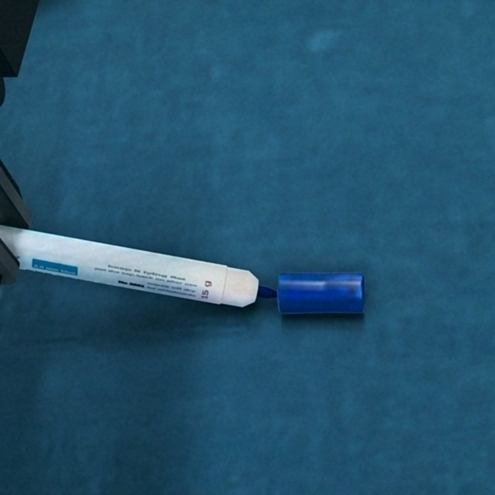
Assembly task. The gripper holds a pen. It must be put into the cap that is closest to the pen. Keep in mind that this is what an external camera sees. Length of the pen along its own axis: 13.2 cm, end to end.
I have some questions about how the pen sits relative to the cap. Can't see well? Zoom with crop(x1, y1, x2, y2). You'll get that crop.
crop(200, 240, 310, 350)
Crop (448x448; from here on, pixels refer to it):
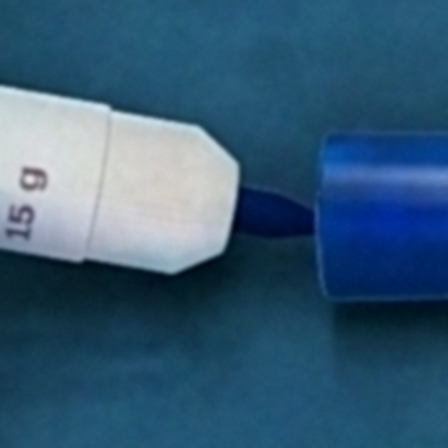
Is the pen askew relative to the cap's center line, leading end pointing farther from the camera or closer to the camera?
farther
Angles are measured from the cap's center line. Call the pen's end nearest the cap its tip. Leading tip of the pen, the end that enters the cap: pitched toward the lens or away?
Away
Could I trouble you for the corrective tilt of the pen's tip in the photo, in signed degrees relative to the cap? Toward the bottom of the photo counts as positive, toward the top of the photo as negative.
-10.3°
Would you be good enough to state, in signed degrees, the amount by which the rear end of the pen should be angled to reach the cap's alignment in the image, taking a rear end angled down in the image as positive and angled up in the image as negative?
+10.3°
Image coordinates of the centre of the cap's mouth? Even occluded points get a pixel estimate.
(328, 216)
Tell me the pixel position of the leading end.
(318, 223)
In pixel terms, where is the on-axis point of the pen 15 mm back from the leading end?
(152, 194)
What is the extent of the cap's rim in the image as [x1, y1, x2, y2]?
[316, 139, 339, 292]
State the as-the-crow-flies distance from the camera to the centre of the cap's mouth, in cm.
36.8 cm
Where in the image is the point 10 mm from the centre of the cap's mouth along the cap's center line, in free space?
(217, 216)
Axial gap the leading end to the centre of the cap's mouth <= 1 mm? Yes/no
yes
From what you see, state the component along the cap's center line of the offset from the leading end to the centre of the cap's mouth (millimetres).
1
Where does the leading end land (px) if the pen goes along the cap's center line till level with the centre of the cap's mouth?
(327, 223)
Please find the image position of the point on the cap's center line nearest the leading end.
(318, 216)
